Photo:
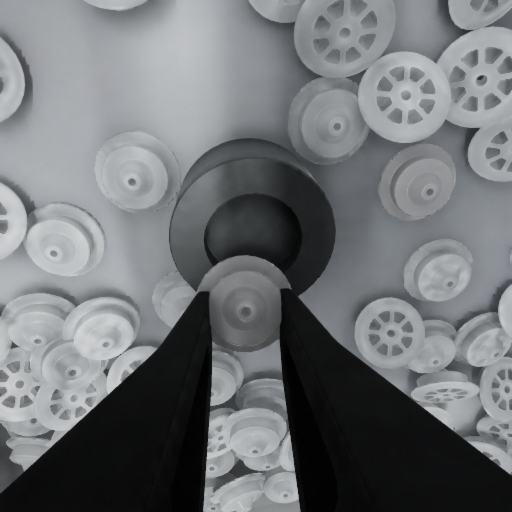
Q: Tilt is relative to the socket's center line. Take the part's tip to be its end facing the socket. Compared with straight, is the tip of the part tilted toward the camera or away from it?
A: The tip is tilted 22° away from the camera.
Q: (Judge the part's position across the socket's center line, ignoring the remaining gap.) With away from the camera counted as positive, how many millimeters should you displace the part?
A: -14.8 mm
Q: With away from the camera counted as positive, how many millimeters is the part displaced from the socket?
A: 14.8 mm
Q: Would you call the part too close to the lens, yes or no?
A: No
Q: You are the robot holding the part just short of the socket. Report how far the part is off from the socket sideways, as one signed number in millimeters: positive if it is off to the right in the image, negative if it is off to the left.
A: -4.6 mm
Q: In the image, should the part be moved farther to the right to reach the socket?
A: Yes
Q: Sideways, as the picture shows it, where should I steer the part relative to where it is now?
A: Further right
